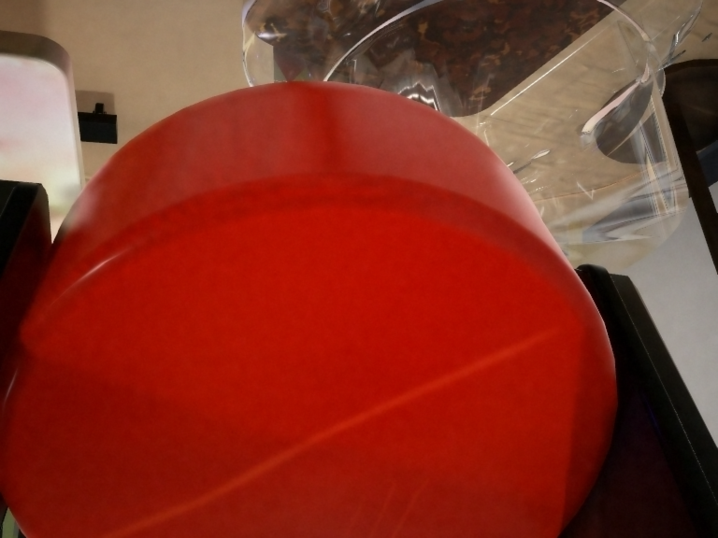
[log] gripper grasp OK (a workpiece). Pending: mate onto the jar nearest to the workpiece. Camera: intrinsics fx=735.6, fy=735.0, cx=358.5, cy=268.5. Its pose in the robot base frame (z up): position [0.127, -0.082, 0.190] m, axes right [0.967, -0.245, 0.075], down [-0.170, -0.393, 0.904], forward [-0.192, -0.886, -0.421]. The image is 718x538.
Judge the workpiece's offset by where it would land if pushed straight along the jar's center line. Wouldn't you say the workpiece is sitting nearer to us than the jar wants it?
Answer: Yes

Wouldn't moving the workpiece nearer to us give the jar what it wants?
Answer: No

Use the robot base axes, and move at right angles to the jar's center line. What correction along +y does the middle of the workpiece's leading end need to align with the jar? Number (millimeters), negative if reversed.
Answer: -19.9

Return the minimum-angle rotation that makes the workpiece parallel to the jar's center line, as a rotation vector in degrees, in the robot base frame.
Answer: [31, -12, 0]

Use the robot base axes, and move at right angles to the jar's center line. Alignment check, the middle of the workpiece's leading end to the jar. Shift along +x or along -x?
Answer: +x

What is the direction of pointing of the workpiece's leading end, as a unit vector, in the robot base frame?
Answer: [-0.19, -0.51, -0.84]

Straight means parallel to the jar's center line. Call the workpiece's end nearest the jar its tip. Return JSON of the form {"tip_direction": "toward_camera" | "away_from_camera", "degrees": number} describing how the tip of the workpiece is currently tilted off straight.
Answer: {"tip_direction": "away_from_camera", "degrees": 33}

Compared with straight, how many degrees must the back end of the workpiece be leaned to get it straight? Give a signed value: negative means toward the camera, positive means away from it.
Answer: +33°

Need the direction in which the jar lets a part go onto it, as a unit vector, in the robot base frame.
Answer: [0.00, 0.00, -1.00]

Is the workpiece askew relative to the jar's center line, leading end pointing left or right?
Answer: left

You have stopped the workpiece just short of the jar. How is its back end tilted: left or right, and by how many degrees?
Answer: Right, 7°
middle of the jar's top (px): [499, 243]
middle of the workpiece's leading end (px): [307, 324]
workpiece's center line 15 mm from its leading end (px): [317, 415]
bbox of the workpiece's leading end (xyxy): [45, 80, 547, 496]
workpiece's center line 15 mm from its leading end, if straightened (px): [314, 458]
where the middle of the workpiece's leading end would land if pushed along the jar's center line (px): [301, 207]
